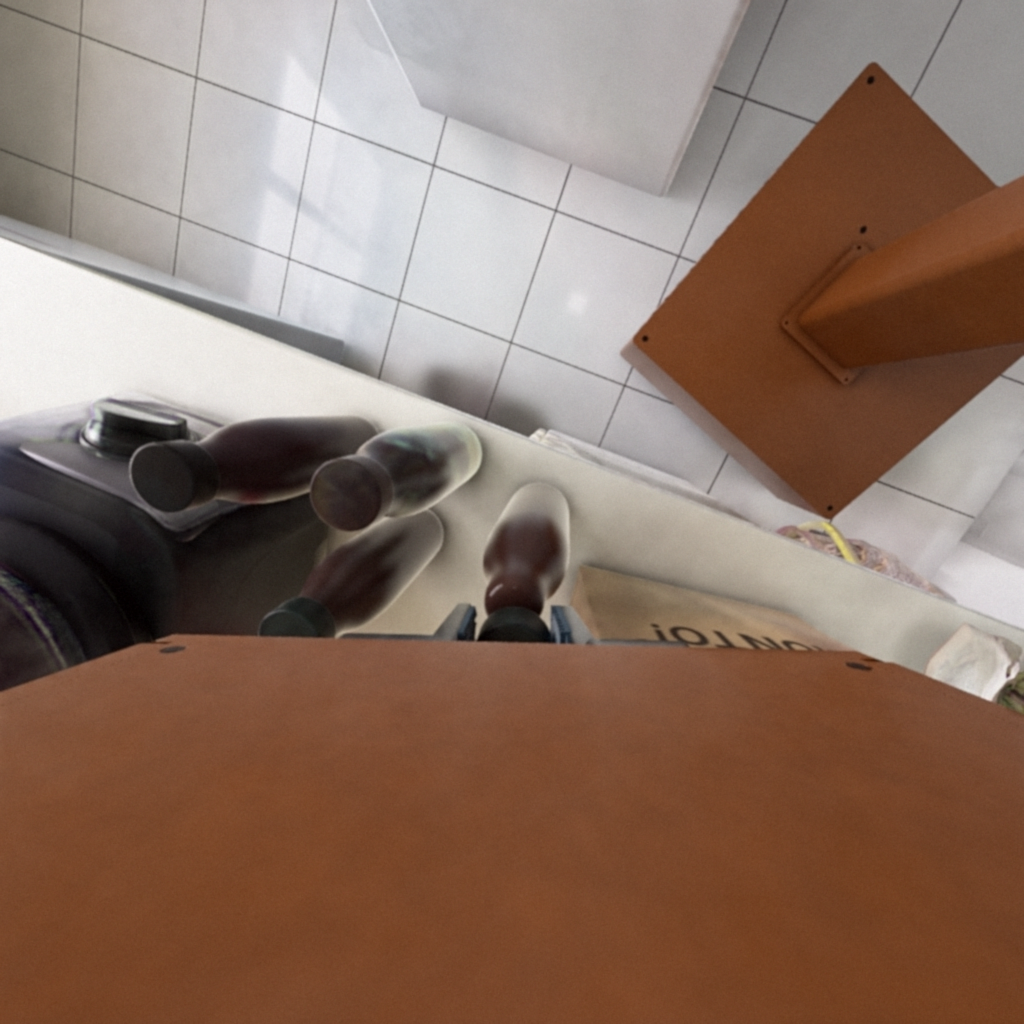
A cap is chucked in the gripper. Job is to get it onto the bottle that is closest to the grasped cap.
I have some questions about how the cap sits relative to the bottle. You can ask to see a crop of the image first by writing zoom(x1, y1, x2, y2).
zoom(430, 520, 600, 690)
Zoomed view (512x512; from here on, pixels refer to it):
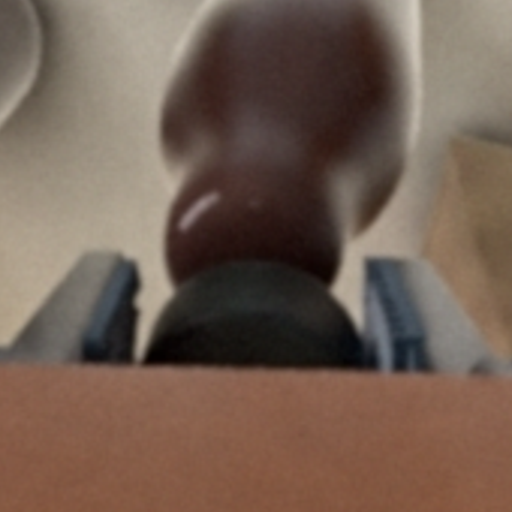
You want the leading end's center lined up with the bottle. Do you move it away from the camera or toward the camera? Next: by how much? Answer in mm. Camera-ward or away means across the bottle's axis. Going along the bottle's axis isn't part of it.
Toward, 11.8 mm
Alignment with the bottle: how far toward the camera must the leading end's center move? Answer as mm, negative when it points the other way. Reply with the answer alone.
11.8
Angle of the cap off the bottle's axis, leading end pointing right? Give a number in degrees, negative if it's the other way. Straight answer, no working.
-1
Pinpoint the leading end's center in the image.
[257, 361]
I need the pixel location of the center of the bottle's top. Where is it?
[246, 269]
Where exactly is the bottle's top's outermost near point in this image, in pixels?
[262, 203]
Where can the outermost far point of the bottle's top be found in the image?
[231, 334]
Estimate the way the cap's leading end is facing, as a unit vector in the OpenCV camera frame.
[0.11, -0.23, 0.97]
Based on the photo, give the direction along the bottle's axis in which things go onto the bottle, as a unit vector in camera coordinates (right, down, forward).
[0.12, -0.24, 0.96]
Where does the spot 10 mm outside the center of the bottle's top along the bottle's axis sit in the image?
[237, 304]
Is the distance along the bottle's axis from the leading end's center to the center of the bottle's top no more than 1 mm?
No
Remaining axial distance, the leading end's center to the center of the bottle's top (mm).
3.2 mm
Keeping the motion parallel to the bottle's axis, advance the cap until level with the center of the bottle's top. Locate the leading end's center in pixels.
[259, 349]
